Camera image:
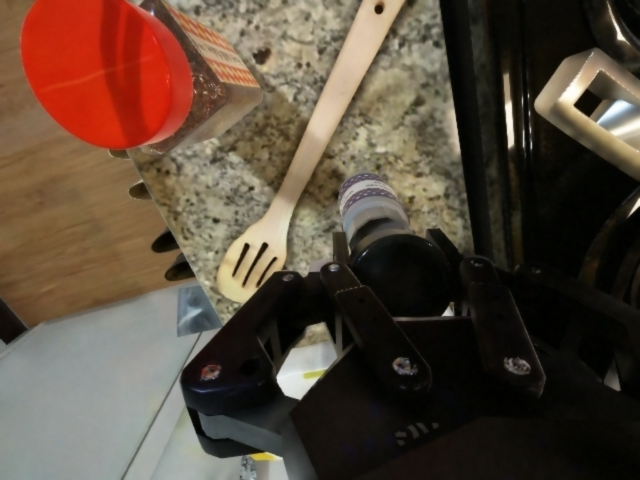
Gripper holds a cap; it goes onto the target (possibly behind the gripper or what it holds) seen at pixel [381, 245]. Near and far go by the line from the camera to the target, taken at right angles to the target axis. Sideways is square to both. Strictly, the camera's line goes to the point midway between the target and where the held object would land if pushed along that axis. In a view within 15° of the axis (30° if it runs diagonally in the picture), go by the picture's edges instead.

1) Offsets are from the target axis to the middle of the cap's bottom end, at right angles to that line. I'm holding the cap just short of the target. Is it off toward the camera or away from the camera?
It's off toward the camera.
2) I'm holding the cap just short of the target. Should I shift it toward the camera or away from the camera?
I should shift it away from the camera.
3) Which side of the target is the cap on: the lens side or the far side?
the lens side
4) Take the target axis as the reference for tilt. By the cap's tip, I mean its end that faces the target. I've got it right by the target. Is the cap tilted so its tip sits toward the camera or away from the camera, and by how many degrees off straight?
Tip away from the camera, 14°
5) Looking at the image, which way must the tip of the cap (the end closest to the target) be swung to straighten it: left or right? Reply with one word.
right
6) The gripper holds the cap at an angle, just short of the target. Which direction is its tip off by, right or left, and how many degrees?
Left, 6 degrees
